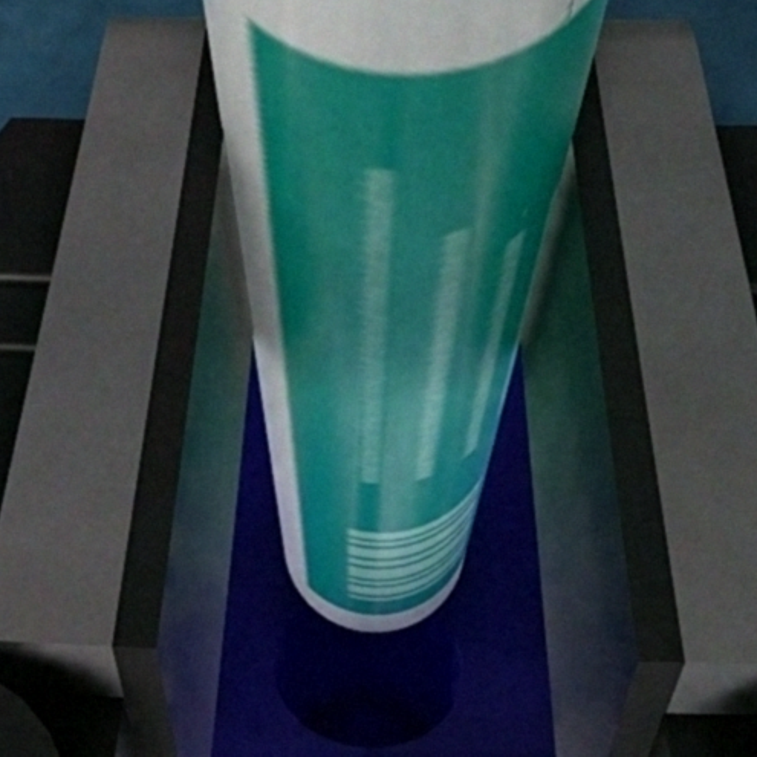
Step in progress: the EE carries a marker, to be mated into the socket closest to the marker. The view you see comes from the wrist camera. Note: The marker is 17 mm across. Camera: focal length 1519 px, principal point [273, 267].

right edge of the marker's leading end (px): [463, 547]
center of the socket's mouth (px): [368, 664]
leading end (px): [373, 543]
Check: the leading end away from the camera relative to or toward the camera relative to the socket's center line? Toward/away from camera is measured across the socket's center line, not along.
away
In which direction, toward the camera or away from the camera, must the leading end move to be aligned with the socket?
toward
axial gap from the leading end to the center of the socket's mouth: 12.1 mm
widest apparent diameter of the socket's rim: 190 px
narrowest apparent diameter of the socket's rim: 158 px
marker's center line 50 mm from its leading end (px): [384, 341]
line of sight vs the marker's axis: 15 degrees
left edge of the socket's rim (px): [273, 659]
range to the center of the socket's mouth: 15.3 cm
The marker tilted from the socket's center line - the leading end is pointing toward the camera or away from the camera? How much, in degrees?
away, 26 degrees
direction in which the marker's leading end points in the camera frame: [0.05, 0.43, 0.90]
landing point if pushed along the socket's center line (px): [371, 623]
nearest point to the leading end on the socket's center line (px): [370, 584]
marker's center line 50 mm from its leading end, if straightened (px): [387, 97]
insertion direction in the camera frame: [0.02, 0.78, 0.63]
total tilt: 26 degrees
